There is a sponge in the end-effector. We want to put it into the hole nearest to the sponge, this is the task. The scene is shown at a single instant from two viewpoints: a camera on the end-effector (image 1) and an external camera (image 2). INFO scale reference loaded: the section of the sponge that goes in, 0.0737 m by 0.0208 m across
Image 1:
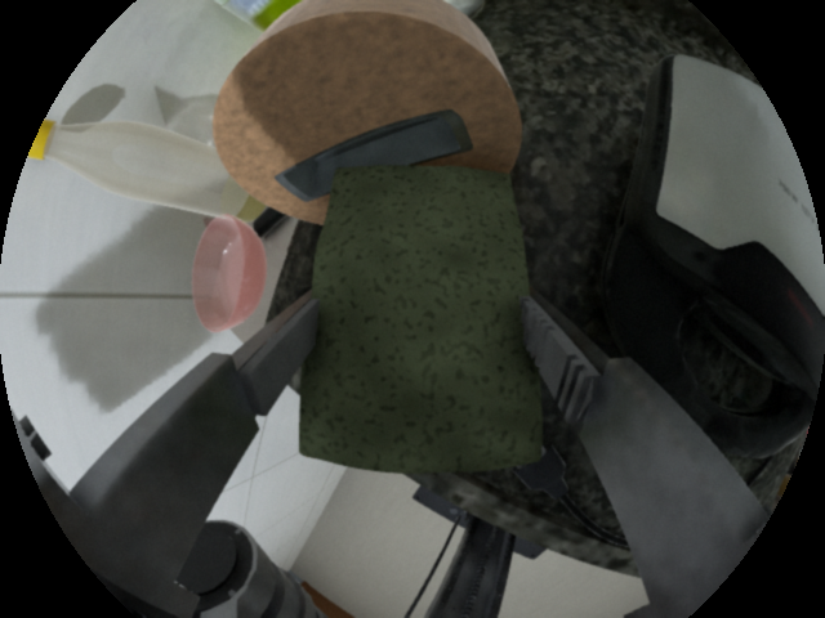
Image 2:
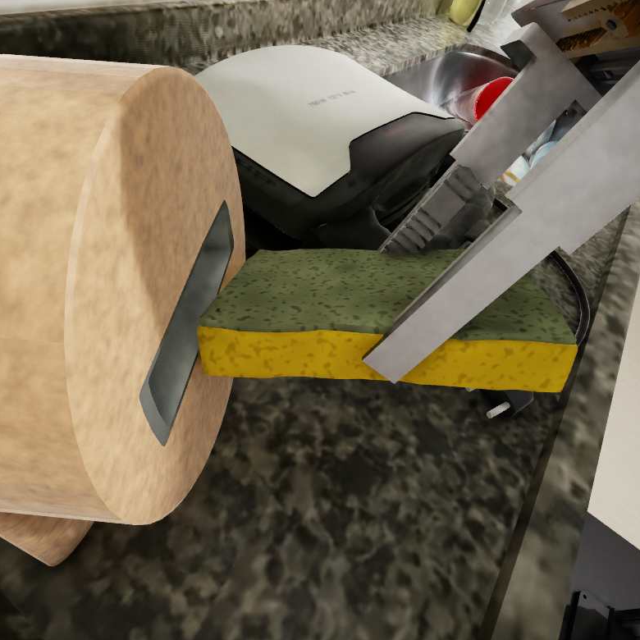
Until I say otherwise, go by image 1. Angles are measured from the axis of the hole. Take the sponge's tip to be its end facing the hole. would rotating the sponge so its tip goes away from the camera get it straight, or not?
no
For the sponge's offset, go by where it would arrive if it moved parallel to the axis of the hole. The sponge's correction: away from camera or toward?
Toward the camera.
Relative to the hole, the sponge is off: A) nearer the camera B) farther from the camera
B
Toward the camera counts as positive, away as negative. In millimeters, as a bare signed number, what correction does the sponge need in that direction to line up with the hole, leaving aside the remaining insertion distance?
6.7
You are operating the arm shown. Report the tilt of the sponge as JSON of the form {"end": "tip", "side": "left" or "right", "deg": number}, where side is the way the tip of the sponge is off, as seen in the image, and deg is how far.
{"end": "tip", "side": "right", "deg": 2}
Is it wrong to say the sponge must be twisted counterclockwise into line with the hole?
No
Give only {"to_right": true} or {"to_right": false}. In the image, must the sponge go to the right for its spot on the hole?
{"to_right": false}
